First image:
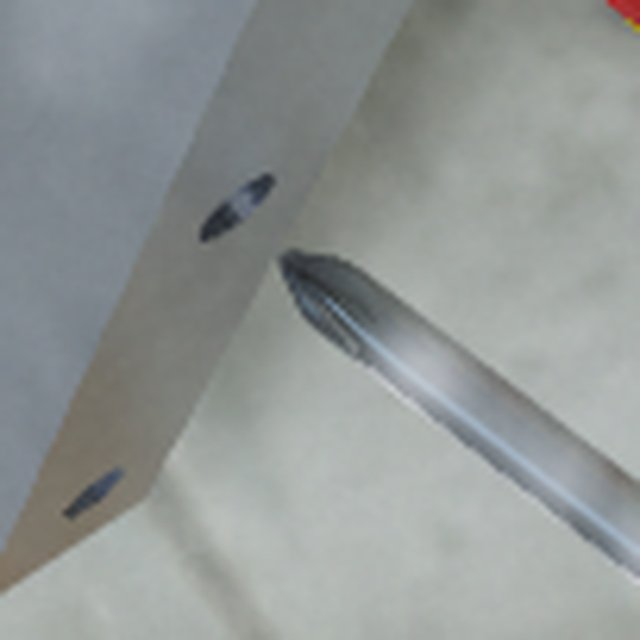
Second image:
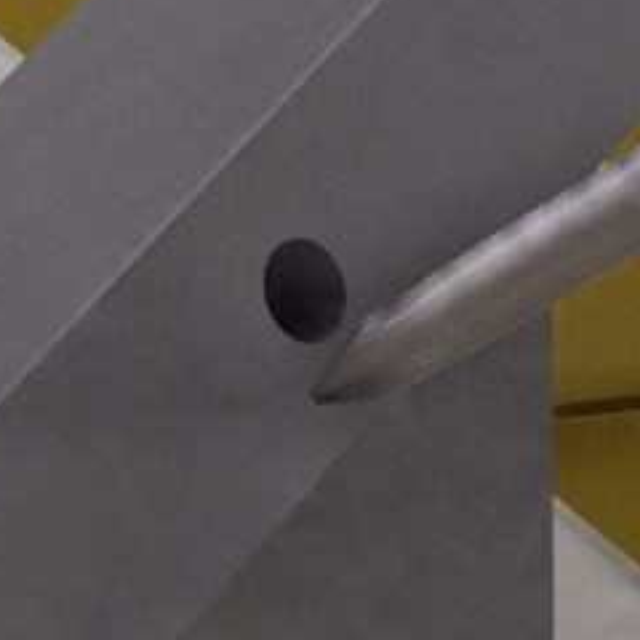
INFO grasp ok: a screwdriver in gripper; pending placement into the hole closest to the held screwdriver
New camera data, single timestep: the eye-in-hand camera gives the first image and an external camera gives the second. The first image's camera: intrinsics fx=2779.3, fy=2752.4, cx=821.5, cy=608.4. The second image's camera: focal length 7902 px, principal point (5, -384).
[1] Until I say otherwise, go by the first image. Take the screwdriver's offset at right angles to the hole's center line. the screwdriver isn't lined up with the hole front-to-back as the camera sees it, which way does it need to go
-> forward, toward the camera
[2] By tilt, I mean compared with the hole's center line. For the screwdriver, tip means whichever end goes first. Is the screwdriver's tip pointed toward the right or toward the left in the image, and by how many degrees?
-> Toward the left, 8°
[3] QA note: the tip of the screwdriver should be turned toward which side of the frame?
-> Right
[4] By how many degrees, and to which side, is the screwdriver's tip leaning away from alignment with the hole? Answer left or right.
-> 8 degrees, left
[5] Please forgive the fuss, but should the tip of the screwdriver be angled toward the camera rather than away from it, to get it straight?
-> Yes
